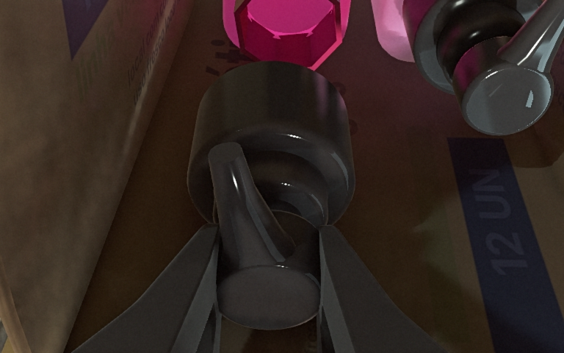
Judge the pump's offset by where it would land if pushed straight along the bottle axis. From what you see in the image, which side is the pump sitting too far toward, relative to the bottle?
The left

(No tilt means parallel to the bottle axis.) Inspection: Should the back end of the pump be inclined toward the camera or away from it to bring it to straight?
The back end should be inclined 2° toward the camera.

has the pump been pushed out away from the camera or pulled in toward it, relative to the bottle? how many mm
pushed out away from the camera, 8 mm

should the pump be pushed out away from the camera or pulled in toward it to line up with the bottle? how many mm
pulled in toward the camera, 8 mm

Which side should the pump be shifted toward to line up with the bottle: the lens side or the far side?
the lens side
